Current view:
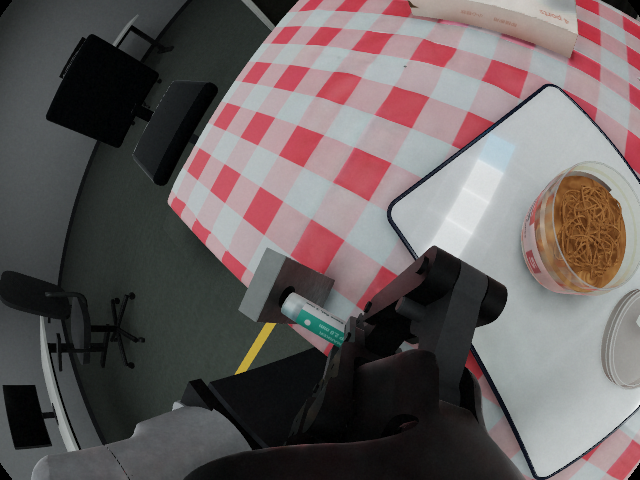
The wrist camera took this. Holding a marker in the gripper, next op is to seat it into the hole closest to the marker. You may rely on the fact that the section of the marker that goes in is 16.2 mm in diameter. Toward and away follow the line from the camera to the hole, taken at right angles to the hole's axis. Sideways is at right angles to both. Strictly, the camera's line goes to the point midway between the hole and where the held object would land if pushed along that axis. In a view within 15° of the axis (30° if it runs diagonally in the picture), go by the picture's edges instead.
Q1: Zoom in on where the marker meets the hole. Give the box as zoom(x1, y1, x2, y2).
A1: zoom(230, 240, 350, 360)
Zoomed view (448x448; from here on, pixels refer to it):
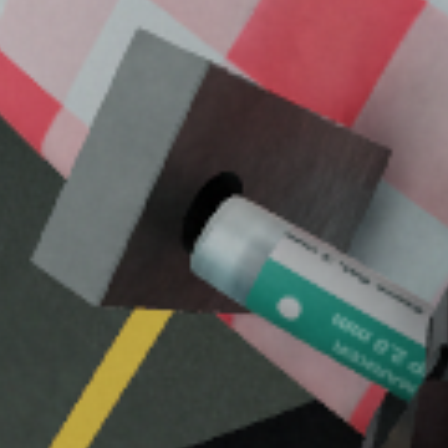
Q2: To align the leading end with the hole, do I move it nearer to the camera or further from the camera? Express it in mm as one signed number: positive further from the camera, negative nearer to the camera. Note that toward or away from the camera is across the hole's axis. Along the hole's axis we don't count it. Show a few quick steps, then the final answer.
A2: Leading end at (210, 230), hole at (212, 214)
Gap along the axis ≈ 5.6 mm
Pushed straight in, it lands at (186, 217)
Its miss has a component of 21.7 px nearer to the camera
Scale that way ≈ 2.86 px/mm
Offset = 21.7 / 2.86 = 7.6 mm
Answer: 7.6
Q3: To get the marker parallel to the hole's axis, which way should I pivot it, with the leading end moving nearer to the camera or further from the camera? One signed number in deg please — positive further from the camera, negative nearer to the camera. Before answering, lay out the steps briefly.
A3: If it were straight, the marker would be seen about 61° from end-on
It's seen about 78° from end-on
Its rear end leans 78 - 61 = 17° further from the camera, so its leading end points nearer to the camera
Answer: 17
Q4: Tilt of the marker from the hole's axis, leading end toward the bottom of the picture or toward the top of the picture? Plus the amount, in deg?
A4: up, 2 deg
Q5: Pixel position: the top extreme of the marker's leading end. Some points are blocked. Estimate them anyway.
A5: (233, 192)
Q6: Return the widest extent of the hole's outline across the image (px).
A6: 94 px
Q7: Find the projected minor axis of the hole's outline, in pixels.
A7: 47 px
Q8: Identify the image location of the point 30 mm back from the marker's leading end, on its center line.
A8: (363, 320)
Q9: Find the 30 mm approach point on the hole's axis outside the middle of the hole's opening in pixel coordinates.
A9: (350, 288)
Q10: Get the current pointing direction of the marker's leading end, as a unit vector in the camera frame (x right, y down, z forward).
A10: [-0.86, -0.46, 0.21]
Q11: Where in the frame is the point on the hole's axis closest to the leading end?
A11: (236, 227)
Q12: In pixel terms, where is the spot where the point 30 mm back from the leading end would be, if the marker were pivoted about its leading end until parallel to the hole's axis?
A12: (356, 310)
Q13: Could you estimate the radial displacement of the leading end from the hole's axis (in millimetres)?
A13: 8.1 mm
